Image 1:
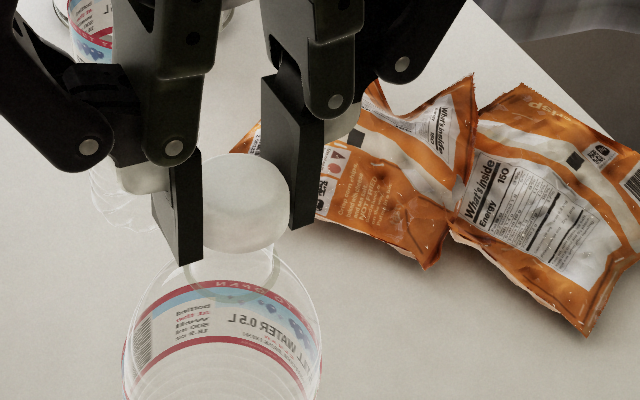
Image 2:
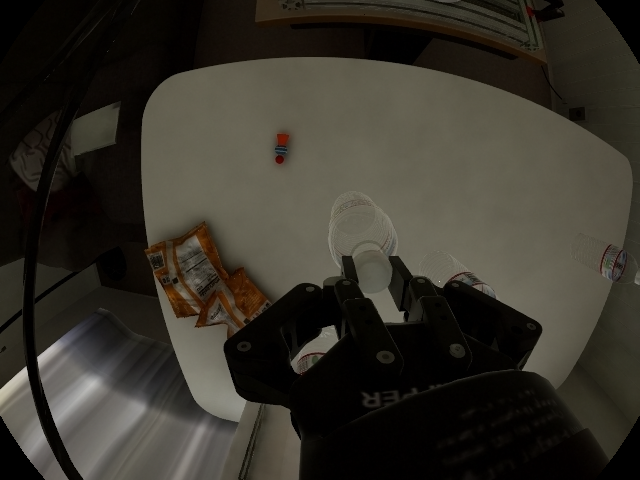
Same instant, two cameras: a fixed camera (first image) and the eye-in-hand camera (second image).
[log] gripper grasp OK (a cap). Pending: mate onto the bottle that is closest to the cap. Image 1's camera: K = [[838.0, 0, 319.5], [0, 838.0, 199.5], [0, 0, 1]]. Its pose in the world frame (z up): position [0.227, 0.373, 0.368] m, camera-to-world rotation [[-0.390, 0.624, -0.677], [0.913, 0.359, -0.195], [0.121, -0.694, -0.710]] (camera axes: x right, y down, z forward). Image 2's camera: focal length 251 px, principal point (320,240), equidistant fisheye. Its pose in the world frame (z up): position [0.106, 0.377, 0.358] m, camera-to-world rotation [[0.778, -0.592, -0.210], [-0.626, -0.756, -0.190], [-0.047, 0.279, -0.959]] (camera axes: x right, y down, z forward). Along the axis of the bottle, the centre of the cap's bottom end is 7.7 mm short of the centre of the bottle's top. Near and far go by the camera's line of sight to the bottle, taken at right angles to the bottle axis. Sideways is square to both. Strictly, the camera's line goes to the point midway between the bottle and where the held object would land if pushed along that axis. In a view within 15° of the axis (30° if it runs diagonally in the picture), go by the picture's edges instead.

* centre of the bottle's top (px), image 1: (233,239)
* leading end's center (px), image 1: (236,216)
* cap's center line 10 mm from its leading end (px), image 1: (236,189)
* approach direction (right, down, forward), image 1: [-0.12, 0.69, 0.71]
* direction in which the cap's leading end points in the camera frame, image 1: [-0.06, 0.72, 0.70]
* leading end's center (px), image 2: (369,269)
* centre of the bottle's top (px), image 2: (370,263)
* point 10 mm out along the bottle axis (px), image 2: (372,268)
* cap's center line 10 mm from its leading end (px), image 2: (372,275)
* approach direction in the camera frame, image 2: [0.05, -0.28, 0.96]
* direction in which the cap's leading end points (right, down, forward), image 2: [0.01, -0.33, 0.94]
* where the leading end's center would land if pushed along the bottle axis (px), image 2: (368,264)
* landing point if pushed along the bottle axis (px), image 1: (235,235)

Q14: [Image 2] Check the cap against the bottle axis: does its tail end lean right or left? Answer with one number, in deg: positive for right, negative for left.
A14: +1

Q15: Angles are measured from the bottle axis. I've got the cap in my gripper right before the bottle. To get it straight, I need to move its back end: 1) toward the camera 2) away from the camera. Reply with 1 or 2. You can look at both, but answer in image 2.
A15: 1

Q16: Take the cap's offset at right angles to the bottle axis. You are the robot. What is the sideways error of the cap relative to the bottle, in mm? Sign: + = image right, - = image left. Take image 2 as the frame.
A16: -1.5 mm

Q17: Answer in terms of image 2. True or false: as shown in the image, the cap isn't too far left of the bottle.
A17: False

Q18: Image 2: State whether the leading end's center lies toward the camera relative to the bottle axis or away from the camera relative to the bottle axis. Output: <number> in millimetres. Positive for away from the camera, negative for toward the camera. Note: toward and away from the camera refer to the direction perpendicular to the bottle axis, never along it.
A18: +0.7

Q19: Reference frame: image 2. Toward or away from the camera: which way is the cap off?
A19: Away from the camera
